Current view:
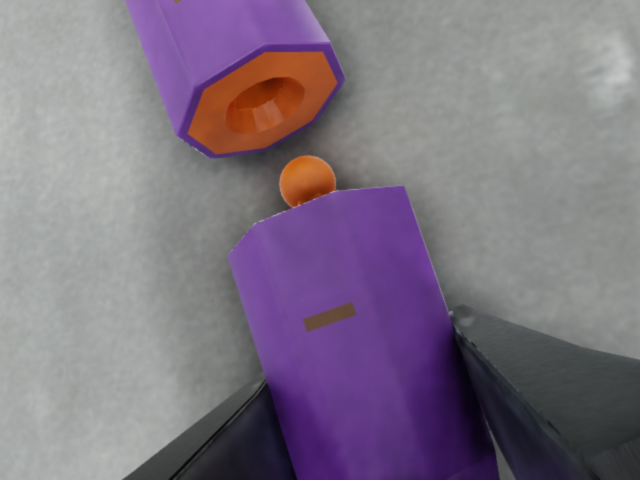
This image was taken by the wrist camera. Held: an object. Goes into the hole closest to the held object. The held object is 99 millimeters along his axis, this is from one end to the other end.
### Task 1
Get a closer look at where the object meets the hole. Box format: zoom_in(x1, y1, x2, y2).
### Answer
zoom_in(130, 0, 520, 390)
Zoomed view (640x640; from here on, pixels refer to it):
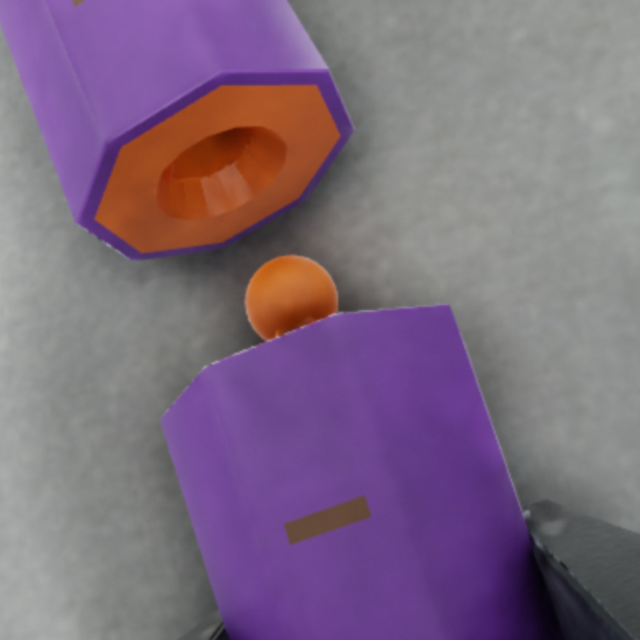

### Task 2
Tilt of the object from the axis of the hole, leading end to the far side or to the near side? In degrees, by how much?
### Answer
far side, 2°

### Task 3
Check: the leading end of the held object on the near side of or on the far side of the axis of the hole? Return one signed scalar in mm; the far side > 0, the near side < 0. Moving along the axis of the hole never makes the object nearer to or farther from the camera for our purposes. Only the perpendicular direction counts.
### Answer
2

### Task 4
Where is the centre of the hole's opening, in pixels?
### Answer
(221, 175)

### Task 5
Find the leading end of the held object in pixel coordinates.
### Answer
(278, 261)

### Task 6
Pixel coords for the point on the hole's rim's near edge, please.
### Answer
(203, 140)

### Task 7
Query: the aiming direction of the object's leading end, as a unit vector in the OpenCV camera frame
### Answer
[-0.30, -0.92, 0.26]

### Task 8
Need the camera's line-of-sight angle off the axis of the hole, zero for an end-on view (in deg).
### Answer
60°

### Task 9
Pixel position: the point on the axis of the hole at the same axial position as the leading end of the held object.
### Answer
(264, 262)

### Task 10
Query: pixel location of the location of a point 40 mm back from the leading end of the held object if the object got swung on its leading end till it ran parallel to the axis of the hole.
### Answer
(432, 569)
